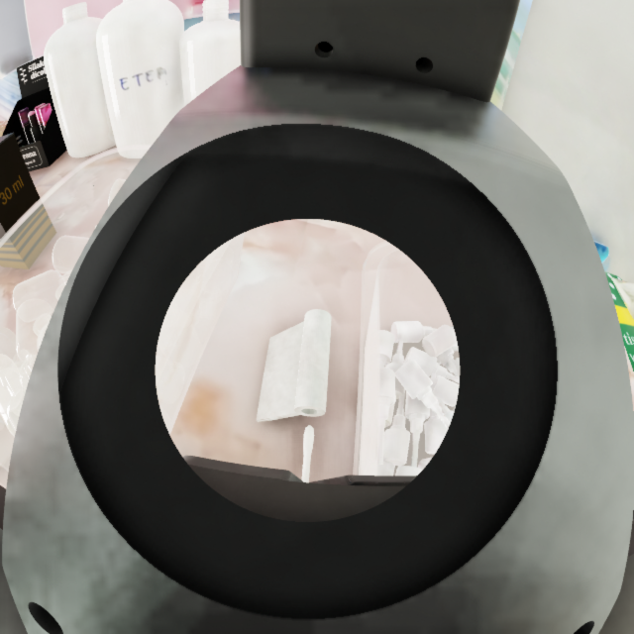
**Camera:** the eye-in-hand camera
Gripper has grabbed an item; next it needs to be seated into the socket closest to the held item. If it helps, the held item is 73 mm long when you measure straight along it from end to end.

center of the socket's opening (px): (309, 411)
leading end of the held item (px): (309, 425)
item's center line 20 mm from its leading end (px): (305, 472)
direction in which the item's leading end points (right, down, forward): [0.07, -0.80, 0.59]
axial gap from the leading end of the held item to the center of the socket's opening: 0.0046 m
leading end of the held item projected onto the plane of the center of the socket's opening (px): (310, 415)
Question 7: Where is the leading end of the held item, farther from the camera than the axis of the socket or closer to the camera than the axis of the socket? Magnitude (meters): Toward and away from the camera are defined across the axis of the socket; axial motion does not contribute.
farther, 0.0048 m
